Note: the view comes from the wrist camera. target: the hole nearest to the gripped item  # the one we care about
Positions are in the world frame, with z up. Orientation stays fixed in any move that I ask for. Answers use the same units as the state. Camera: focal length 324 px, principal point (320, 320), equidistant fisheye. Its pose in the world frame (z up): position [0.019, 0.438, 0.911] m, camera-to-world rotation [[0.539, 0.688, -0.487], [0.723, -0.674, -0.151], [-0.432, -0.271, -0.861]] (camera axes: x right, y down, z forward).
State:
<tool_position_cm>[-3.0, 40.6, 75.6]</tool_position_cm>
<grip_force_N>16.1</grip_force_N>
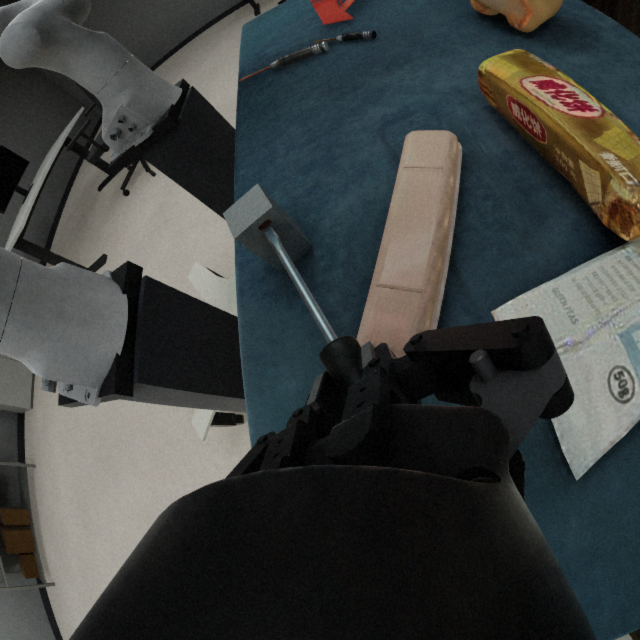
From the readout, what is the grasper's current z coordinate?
75.6
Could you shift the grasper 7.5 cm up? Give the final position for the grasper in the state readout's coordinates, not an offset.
[-3.0, 40.6, 83.1]
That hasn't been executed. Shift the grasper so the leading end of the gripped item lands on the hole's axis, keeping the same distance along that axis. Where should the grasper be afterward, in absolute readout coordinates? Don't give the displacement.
[-3.0, 40.6, 75.8]
